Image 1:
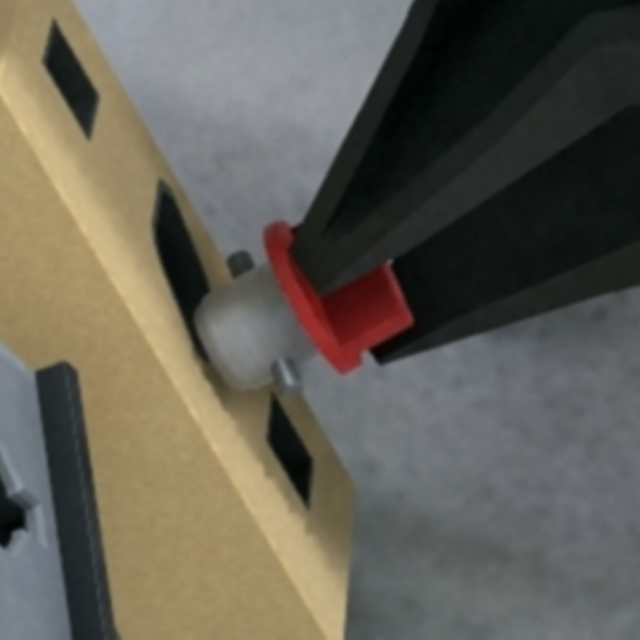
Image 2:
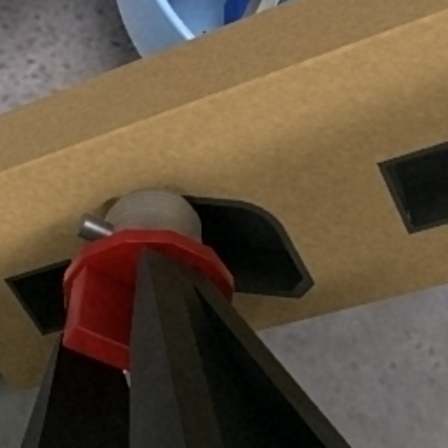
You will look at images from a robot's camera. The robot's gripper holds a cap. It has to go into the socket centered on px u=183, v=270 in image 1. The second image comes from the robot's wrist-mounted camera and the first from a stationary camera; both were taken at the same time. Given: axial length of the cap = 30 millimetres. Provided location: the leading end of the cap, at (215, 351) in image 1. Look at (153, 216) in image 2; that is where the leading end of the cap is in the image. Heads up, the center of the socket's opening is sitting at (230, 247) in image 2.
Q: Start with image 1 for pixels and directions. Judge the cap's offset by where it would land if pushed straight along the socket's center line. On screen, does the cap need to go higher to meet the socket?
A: Yes
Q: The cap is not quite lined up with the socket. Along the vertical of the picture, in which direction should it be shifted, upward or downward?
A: Upward
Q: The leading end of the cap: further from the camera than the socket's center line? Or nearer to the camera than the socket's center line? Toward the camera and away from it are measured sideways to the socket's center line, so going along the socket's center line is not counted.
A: nearer
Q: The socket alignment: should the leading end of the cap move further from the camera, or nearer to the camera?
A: further
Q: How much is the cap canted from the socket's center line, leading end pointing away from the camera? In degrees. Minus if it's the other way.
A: -5.8
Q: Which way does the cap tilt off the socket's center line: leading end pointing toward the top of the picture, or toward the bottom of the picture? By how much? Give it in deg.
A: down, 6.7°
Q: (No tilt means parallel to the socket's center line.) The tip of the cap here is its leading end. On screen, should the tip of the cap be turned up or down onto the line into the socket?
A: up
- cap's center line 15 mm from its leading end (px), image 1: (297, 305)
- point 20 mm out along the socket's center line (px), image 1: (296, 223)
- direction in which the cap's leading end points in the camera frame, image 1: [-0.86, 0.48, 0.14]
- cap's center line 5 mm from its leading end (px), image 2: (152, 237)
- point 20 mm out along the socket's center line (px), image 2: (221, 331)
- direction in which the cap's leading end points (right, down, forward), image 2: [0.03, -0.51, 0.86]
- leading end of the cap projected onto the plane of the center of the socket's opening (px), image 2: (155, 210)
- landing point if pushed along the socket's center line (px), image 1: (204, 355)
